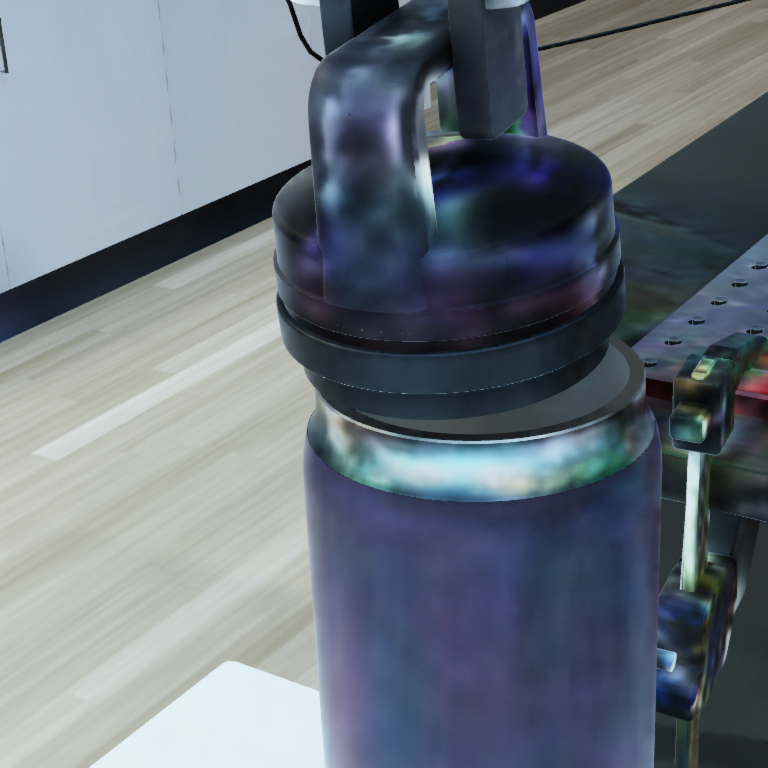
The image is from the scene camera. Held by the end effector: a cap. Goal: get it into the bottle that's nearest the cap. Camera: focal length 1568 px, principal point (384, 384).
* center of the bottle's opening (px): (479, 370)
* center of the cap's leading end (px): (455, 343)
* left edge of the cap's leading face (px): (303, 355)
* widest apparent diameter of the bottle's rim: 298 px
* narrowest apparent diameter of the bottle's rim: 117 px
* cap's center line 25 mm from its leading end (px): (445, 241)
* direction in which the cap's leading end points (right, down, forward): [0.11, 0.88, 0.47]
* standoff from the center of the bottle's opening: 11.4 mm
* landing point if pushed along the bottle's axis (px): (456, 389)

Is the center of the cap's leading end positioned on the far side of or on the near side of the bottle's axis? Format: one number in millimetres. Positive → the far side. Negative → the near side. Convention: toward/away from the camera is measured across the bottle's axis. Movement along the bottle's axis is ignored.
-10.8

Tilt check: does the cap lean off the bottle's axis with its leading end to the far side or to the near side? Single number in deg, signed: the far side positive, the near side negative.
5

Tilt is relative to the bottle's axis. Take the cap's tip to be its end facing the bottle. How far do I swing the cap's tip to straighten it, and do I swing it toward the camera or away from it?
5°, toward the camera

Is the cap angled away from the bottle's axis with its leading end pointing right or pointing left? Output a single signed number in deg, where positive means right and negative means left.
3

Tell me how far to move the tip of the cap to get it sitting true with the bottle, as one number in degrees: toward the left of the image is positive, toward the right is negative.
3°
